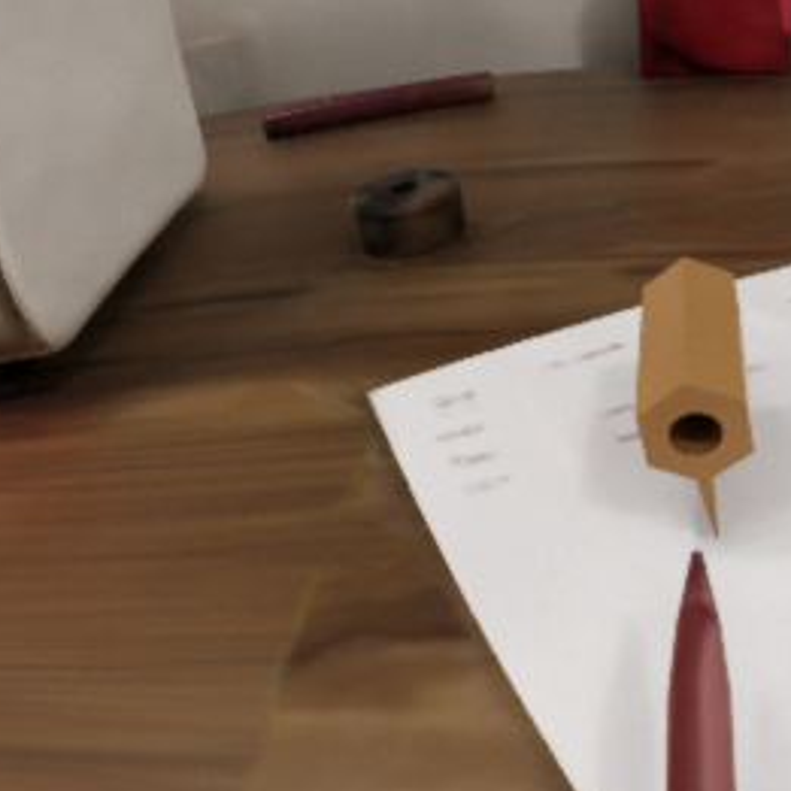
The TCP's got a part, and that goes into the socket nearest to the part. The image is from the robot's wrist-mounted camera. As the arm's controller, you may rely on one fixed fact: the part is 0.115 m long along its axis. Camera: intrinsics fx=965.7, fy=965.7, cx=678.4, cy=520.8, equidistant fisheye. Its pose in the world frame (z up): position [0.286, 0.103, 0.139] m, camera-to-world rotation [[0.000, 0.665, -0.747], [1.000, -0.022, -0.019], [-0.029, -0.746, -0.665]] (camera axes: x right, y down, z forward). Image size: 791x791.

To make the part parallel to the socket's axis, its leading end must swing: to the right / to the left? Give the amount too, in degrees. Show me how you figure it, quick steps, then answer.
Leading end at [696, 552]
30 mm back along its center line: [699, 698]
If it were straight, that would be at [699, 697]
The difference has a component of 0.0 px to the left
At about 7.02 px/mm, that's 0.0 / 7.02 = 0.0 mm
Its rear end leans asin(0.0 / 30) = 0° that way
So: 0 degrees
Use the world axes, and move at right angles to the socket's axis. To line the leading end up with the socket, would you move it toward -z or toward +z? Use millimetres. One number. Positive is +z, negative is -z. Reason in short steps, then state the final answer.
Move to the right ≈ 0.2 mm, along [0.00, 1.00, 0.00]
Move further from the camera ≈ 0.3 mm, along [0.00, 0.00, -1.00]
z: 0.2 × 0.0 + 0.3 × -1.0 = -0.3 mm
So: -0.3
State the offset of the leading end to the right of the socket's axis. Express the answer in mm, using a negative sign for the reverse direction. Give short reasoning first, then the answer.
Leading end at [696, 552], socket at [695, 434]
Gap along the axis ≈ 32.8 mm
Pushed straight in, it lands at [694, 433]
Its miss has a component of 1.3 px to the left
Scale that way ≈ 5.26 px/mm
Offset = 1.3 / 5.26 = 0.2 mm
So: -0.2
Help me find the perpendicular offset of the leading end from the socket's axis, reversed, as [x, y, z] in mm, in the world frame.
[0.0, 0.2, -0.3]
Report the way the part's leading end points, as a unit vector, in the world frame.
[-1.00, 0.00, 0.01]
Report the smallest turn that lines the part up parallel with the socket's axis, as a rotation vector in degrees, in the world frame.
[0, 0, 0]
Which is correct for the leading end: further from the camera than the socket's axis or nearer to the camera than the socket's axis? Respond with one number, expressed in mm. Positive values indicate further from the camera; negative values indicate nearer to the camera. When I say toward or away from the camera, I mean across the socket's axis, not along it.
-0.3
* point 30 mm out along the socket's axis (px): [698, 542]
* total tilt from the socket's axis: 0 degrees
